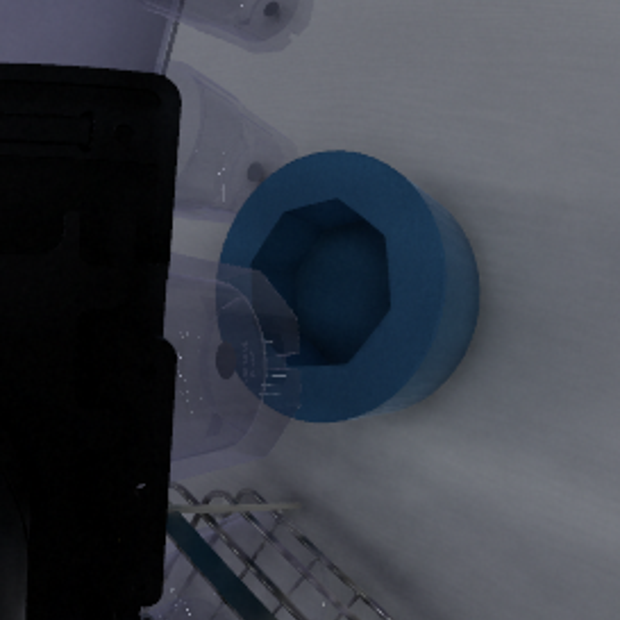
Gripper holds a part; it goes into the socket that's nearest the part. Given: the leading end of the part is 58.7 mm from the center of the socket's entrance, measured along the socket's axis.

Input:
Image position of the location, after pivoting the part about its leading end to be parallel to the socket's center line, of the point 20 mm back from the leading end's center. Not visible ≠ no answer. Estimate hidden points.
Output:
x=202, y=364
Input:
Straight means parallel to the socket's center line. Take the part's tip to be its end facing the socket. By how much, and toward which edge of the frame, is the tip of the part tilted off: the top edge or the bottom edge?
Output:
4° toward the top edge
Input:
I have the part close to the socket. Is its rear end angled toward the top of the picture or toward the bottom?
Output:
Bottom
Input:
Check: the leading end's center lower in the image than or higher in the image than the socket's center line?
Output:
Lower
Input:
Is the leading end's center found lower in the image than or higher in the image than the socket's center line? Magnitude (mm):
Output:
Lower, 34.8 mm
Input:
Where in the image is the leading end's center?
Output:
x=243, y=364
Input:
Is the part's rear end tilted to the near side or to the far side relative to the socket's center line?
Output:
Far side
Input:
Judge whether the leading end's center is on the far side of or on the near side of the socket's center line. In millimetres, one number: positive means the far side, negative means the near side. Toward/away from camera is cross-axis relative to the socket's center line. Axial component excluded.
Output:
-14.1
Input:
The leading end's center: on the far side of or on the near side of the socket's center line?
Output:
Near side
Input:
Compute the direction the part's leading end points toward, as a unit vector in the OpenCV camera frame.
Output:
[0.89, 0.00, 0.46]
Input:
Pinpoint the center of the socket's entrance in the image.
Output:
x=314, y=283
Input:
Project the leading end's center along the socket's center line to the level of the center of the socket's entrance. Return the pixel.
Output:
x=331, y=365
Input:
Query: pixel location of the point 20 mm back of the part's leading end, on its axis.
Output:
x=192, y=366
